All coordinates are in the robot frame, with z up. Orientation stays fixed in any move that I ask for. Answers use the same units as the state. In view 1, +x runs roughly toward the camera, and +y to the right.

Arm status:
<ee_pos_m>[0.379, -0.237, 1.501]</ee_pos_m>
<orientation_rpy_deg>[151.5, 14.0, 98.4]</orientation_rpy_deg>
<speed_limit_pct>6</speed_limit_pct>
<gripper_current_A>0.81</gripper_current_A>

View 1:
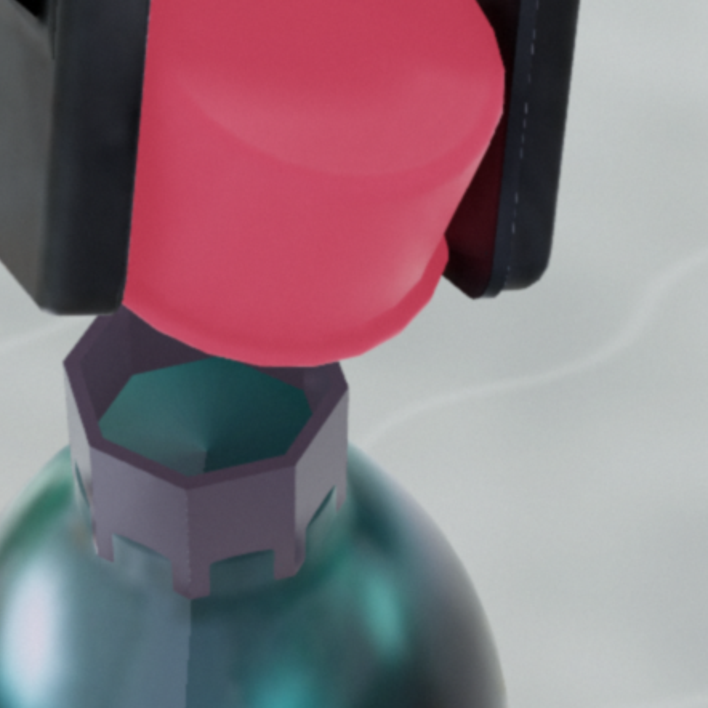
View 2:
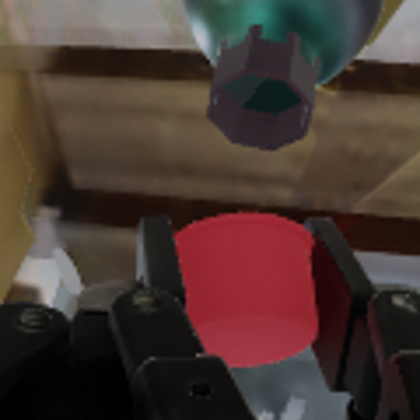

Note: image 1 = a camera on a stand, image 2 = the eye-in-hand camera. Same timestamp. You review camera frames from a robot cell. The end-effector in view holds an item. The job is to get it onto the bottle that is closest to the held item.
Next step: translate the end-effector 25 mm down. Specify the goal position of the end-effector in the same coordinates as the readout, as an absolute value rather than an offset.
[0.379, -0.237, 1.476]
